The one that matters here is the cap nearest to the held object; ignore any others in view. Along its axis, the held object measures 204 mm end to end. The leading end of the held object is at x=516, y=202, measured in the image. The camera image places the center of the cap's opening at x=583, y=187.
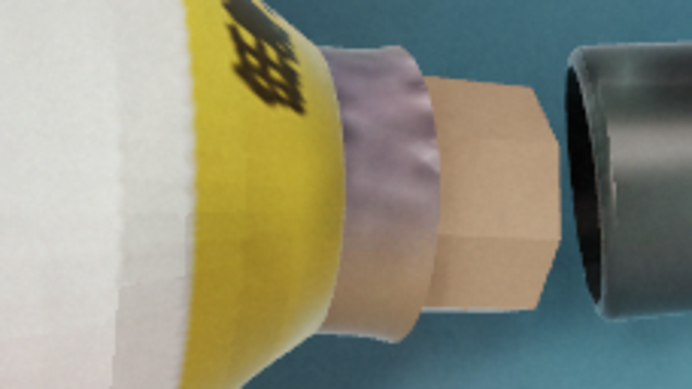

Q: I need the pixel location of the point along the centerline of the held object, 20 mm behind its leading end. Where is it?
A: x=314, y=191

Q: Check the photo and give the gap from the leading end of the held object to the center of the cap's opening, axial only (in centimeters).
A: 0.7 cm

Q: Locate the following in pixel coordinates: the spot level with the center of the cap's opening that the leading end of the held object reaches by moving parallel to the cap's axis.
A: x=586, y=197

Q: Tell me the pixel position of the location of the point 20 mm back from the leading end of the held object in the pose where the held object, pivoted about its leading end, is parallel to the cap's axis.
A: x=310, y=217

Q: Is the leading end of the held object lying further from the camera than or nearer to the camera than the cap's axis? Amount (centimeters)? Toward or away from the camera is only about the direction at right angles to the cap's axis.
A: Can't tell exactly from this view: somewhere between 1.1 cm nearer and 0.2 cm further. A closer look or another angle would help.

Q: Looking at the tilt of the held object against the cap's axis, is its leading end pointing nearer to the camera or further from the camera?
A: Further

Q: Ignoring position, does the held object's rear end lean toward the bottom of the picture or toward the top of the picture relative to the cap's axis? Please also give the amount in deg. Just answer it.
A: Up, 7.2°
